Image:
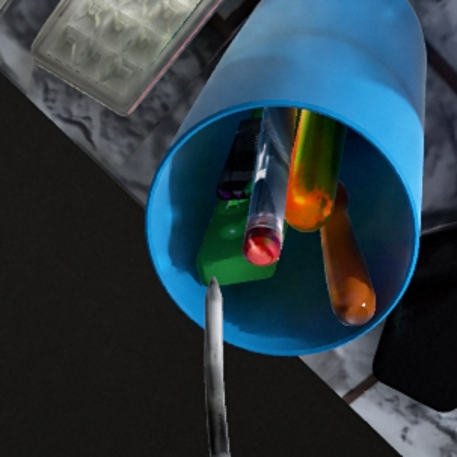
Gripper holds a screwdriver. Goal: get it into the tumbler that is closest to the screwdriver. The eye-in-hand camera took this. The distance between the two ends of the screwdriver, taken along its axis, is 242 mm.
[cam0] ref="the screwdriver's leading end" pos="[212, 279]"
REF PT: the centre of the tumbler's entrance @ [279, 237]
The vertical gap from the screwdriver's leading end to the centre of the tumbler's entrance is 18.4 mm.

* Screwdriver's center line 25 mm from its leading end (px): [219, 324]
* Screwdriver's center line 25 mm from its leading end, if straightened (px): [197, 320]
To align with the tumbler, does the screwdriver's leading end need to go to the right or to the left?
Right
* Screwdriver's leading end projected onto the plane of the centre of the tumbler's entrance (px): [223, 251]
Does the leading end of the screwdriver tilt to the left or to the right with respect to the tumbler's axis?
Left
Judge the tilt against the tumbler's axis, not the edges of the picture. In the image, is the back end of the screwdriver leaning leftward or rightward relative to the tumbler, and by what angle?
Rightward, 14°
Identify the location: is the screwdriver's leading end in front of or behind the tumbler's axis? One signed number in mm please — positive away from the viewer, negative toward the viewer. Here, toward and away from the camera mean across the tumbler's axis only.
+11
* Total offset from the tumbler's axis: 18 mm
